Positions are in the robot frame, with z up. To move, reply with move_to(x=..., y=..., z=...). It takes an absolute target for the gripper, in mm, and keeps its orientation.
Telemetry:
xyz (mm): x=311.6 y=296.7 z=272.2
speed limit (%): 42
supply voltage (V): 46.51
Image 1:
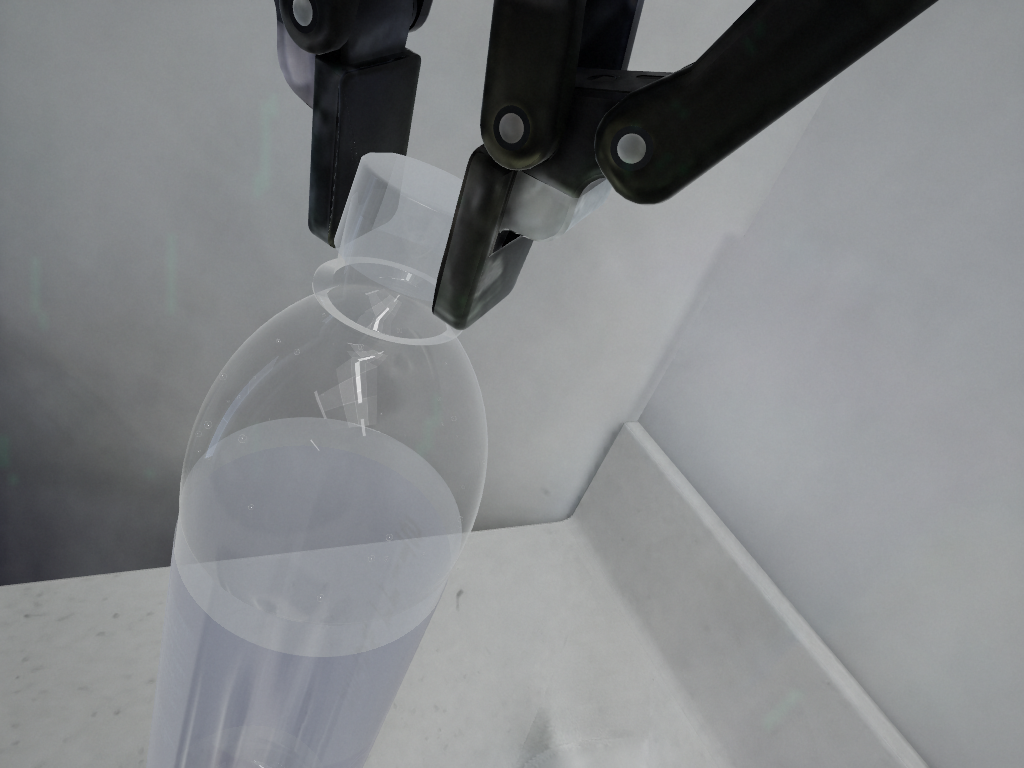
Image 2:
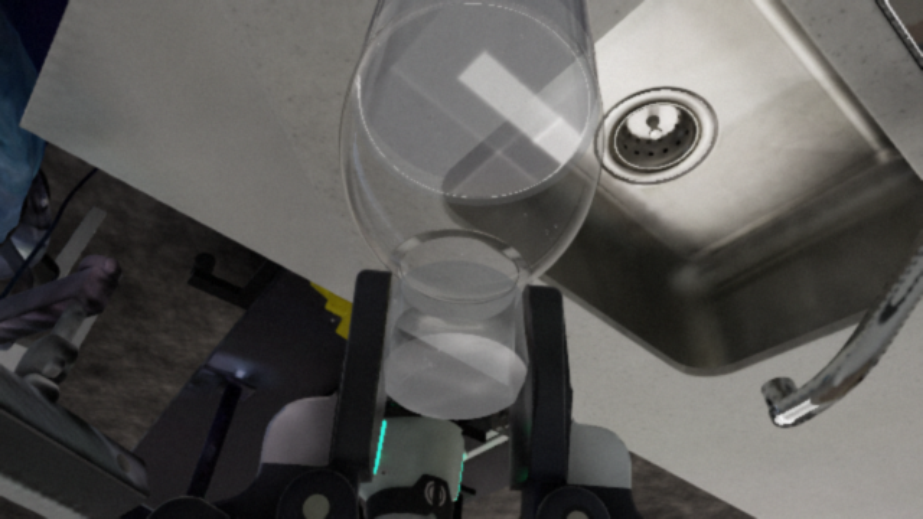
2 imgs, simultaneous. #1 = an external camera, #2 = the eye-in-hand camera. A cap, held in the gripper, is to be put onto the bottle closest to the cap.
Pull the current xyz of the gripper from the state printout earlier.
x=311.6 y=296.7 z=272.2
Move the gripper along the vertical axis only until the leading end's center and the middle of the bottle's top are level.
move_to(x=311.6, y=296.7, z=265.3)
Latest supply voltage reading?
46.51 V
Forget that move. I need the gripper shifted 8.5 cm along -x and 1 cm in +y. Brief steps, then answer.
Now at x=311.6 y=296.7 z=272.2
Move by x=-85.0 y=10.0 z=0.0
x: 311.6 - 85.0 = 226.6
y: 296.7 + 10.0 = 306.7
z: 272.2 + 0.0 = 272.2
Answer: move_to(x=226.6, y=306.7, z=272.2)
